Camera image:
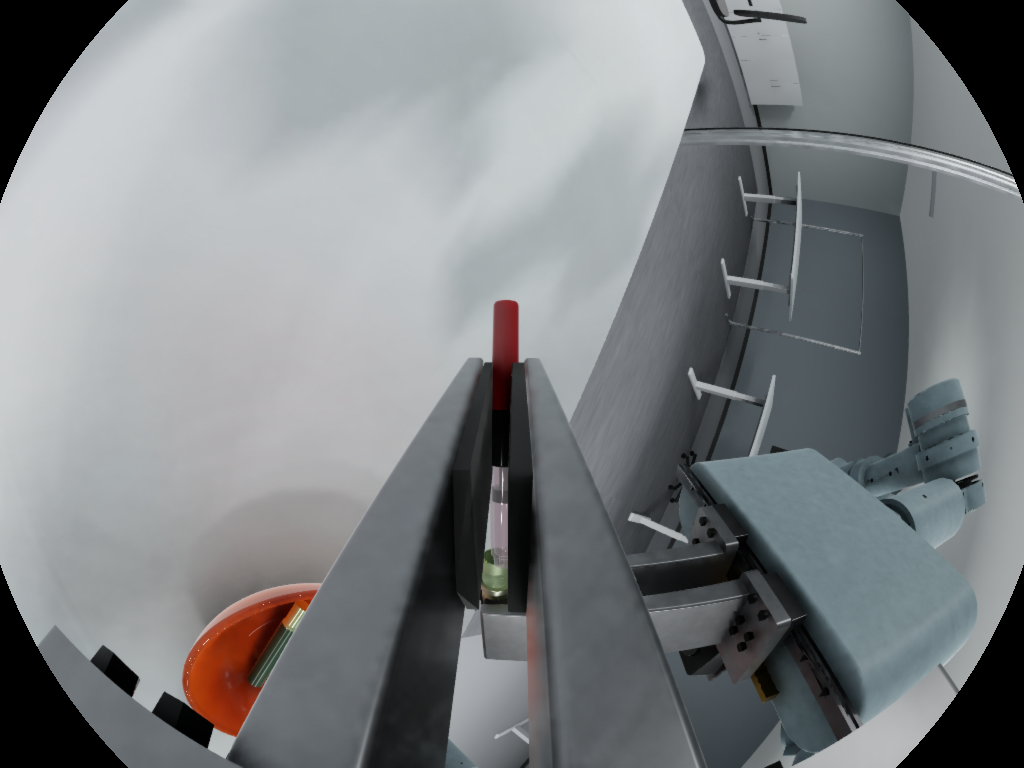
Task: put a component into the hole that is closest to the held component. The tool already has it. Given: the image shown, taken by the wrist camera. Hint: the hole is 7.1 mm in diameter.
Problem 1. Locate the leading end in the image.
(504, 563)

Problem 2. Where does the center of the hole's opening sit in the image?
(496, 556)

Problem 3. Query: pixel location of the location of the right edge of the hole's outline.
(508, 556)

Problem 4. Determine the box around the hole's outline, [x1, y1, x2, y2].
[484, 548, 508, 564]

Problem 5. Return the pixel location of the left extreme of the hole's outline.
(484, 556)

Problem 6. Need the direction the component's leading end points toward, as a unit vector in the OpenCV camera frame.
[-0.01, 1.00, 0.03]

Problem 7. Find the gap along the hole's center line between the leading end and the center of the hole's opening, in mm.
3.5

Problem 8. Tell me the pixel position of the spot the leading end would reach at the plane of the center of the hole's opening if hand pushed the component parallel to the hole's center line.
(503, 572)

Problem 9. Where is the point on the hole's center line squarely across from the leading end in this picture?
(496, 547)

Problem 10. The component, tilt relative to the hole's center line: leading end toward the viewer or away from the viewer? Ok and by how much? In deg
16.1° toward

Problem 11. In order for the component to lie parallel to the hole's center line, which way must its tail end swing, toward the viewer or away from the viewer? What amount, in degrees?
16.1° toward

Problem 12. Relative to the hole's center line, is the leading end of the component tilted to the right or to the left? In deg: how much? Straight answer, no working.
0.1° left

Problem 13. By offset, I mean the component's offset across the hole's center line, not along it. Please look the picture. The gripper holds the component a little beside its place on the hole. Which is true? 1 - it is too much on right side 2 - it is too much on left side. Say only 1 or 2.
1

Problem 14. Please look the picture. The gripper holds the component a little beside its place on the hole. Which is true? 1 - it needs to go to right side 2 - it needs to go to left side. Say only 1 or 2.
2

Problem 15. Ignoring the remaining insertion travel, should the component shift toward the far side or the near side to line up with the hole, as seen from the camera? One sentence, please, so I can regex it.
It should shift toward the far side.

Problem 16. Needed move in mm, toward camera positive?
-6.8 mm
